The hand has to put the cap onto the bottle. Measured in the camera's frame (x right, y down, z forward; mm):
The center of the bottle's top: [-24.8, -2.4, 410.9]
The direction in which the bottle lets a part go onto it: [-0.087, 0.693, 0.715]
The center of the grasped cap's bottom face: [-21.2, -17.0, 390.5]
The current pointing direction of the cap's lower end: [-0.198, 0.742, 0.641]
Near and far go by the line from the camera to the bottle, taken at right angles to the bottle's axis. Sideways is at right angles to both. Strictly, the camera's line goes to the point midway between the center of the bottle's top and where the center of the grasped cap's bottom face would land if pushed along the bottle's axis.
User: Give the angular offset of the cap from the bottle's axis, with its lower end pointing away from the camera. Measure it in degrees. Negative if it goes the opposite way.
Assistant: -5

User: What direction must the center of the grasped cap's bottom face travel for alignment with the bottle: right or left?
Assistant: Left

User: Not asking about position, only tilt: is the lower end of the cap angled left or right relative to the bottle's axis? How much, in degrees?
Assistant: Left, 6 degrees

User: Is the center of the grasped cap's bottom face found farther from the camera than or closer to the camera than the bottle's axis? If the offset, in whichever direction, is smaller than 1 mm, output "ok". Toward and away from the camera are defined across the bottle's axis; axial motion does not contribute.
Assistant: Closer
